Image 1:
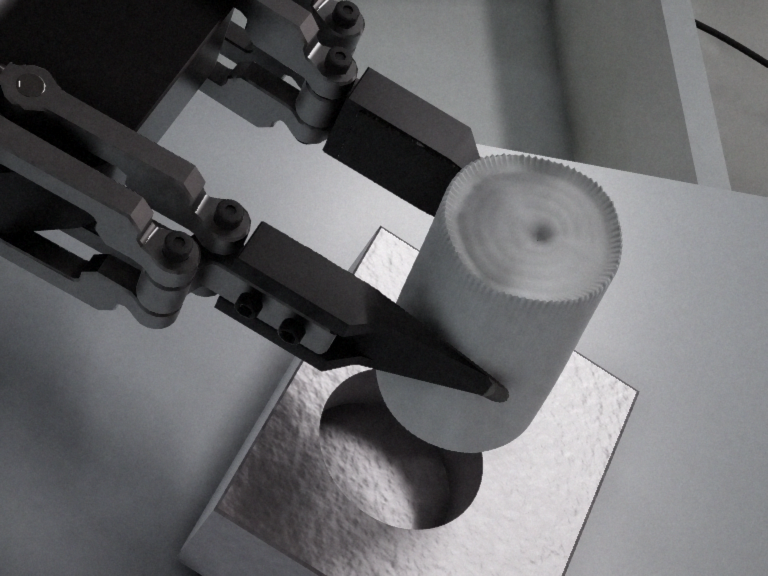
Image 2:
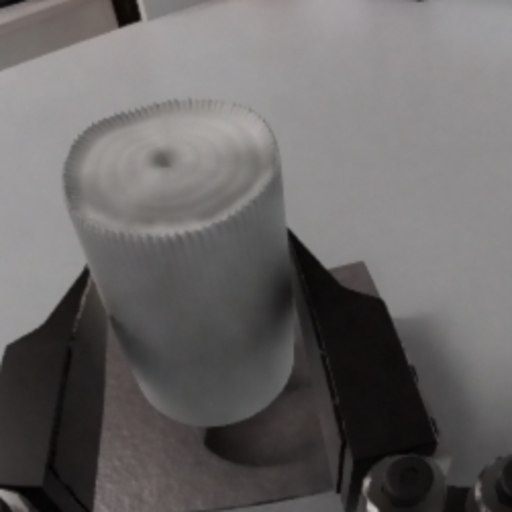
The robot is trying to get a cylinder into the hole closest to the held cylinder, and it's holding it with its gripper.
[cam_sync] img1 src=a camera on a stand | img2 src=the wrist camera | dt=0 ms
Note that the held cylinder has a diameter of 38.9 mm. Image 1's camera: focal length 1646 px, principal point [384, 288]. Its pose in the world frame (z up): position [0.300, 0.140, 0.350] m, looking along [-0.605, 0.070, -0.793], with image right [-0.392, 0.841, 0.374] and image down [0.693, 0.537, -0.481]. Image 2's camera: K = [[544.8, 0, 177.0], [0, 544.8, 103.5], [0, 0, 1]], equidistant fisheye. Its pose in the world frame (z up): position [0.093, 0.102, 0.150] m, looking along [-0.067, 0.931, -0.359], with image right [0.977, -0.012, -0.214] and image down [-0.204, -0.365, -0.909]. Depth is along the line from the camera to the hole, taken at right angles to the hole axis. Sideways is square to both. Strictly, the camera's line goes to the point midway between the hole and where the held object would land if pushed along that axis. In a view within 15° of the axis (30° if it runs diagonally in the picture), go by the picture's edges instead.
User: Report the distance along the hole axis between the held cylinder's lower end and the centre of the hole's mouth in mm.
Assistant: 18.7 mm
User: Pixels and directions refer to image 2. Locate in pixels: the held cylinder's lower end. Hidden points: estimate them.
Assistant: [214, 359]
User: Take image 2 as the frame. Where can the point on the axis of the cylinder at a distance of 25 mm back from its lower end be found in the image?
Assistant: [199, 298]
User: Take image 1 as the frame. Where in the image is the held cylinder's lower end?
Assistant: [456, 381]
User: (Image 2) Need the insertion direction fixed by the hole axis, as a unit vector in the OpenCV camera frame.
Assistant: [0.21, 0.91, 0.36]
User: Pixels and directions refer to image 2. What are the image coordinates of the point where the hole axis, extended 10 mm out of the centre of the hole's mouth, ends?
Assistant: [262, 377]
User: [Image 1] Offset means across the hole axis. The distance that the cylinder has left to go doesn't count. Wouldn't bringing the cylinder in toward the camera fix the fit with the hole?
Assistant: Yes
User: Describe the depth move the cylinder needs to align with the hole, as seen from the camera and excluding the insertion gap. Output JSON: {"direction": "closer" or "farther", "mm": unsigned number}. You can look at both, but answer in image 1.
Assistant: {"direction": "closer", "mm": 10.4}
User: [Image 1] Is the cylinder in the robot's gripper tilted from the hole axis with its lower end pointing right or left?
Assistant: Right
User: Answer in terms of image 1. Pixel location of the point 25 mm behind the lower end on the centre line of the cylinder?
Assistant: [484, 324]
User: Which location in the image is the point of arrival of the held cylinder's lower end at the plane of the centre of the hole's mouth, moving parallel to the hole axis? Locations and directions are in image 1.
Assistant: [423, 416]
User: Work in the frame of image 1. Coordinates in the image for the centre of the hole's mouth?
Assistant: [402, 446]
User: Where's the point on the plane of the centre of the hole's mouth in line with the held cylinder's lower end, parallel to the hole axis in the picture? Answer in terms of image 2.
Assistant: [226, 403]
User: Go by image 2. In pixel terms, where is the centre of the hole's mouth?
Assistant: [266, 400]
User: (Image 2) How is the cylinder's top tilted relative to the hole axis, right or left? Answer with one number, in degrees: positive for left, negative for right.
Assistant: -1
